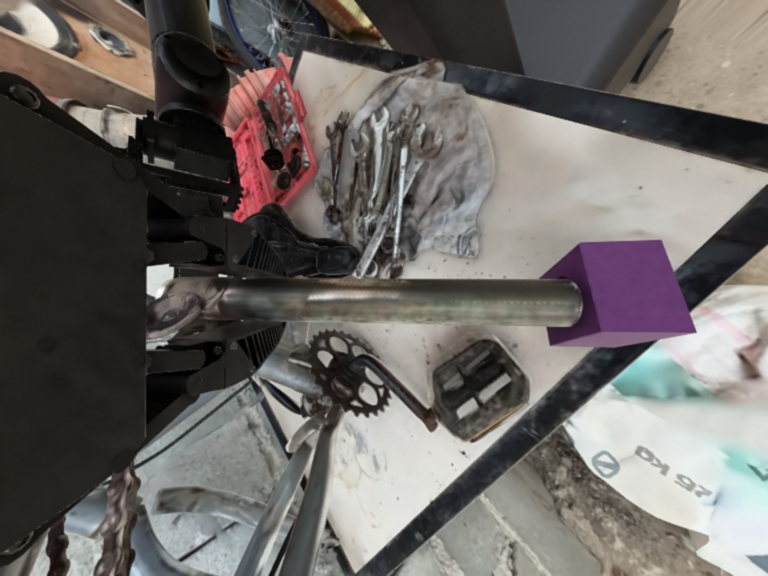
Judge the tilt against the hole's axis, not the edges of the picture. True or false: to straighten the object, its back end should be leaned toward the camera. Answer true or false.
false
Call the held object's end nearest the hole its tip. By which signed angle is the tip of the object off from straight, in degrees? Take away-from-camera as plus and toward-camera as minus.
+3°
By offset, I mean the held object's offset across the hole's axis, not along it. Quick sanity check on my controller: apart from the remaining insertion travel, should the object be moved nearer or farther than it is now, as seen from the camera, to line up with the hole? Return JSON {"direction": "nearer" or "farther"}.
{"direction": "farther"}
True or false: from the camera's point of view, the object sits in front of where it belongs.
True
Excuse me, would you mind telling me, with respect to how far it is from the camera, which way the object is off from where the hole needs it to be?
Too near the camera
